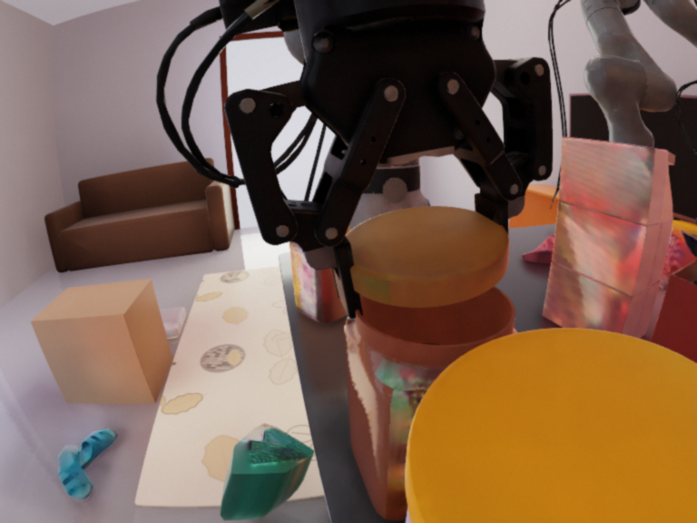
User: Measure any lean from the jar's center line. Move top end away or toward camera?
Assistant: away

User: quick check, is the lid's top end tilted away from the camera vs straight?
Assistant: no

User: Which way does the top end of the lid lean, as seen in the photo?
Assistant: Left

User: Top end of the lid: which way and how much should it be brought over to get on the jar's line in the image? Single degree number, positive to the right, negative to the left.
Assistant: 5°

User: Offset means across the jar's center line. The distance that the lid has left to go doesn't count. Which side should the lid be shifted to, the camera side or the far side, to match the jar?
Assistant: The camera side, 13.0 mm.

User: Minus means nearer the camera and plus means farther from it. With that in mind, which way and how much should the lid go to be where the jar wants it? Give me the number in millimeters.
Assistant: -13.0 mm

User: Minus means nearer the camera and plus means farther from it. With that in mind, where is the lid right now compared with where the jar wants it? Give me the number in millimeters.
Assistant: +13.0 mm

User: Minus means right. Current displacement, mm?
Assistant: 5.9 mm

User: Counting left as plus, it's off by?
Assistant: 5.9 mm

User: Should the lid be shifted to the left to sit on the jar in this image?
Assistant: No
